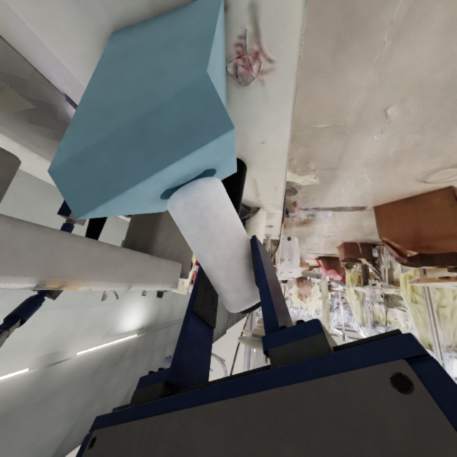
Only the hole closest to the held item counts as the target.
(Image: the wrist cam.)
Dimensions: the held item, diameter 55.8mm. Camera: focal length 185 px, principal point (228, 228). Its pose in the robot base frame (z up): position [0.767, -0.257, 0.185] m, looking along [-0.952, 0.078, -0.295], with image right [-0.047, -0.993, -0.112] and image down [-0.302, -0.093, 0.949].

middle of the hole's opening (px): (189, 184)
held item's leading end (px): (193, 193)
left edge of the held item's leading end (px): (168, 206)
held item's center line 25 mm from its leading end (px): (205, 215)
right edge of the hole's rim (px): (216, 171)
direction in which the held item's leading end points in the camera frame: [-0.48, -0.87, 0.13]
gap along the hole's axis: 8.4 mm
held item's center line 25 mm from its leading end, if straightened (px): (206, 216)

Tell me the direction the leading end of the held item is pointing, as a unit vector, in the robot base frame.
[0.16, 0.57, -0.81]

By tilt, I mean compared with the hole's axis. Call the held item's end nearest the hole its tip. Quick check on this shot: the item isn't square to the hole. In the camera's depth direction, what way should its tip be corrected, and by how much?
Toward the camera, 12.5°

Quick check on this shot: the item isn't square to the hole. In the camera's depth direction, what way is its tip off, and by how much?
Away from the camera, 12.5°

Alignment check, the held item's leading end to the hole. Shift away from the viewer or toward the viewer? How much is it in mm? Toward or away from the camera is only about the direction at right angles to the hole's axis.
Can't tell exactly from this view: probably between 13.0 mm toward and 5.0 mm away. I'd look again from closer, or from another side.

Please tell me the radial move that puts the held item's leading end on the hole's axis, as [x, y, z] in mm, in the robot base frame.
[0.2, 0.0, 0.1]

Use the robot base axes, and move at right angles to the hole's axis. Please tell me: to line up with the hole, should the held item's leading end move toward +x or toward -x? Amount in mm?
Can't tell exactly from this view: probably between 13.0 mm -x and 6.0 mm +x. A closer look or another angle would help.
